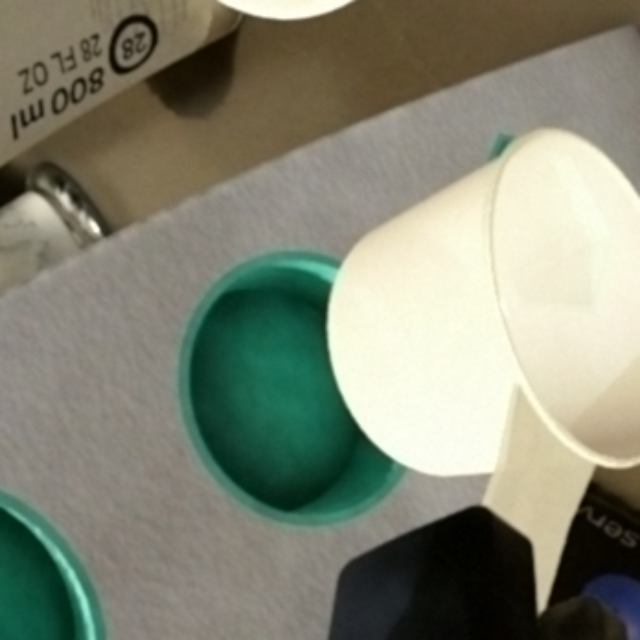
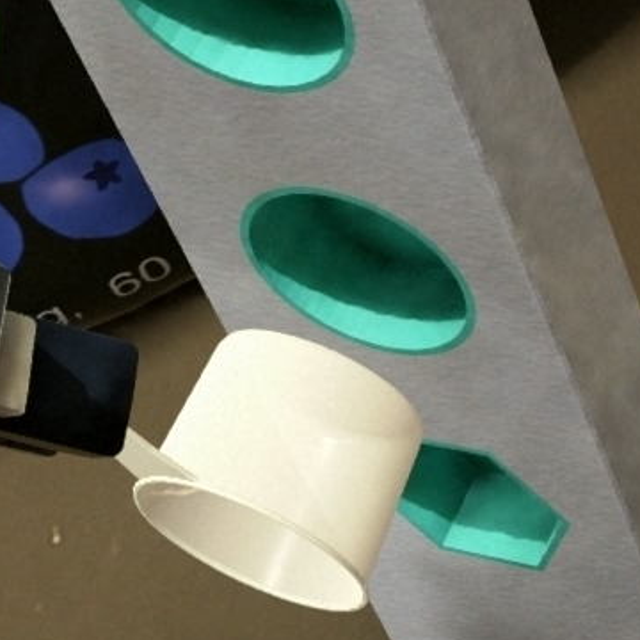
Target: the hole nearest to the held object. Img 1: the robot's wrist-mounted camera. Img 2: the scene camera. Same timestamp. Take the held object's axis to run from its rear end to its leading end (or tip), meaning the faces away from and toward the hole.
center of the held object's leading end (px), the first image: (426, 347)
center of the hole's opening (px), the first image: (311, 385)
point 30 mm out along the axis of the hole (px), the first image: (401, 357)
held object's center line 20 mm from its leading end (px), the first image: (514, 320)
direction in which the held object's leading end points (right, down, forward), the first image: [-0.75, 0.23, 0.62]
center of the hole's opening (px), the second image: (356, 273)
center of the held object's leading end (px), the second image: (323, 385)
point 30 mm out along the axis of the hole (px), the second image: (293, 391)
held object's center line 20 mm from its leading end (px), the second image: (282, 472)
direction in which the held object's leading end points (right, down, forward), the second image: [0.43, -0.82, 0.39]
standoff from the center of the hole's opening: 18.9 mm
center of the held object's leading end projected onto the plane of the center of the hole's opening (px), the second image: (361, 312)
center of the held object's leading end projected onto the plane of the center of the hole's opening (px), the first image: (369, 365)
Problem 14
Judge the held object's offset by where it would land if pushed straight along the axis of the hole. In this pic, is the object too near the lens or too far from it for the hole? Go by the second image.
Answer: Too far
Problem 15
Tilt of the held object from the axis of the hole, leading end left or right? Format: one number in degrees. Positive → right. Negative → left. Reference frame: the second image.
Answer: -3
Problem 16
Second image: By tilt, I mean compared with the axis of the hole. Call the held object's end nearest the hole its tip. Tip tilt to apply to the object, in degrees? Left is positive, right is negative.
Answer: -3°
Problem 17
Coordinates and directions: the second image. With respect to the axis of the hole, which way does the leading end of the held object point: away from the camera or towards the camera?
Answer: towards
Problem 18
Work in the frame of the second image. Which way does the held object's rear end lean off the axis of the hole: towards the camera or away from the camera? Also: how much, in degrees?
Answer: 8° away
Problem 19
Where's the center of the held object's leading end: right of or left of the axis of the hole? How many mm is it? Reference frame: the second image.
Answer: 4.6 mm right
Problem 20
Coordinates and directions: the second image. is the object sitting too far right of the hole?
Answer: yes
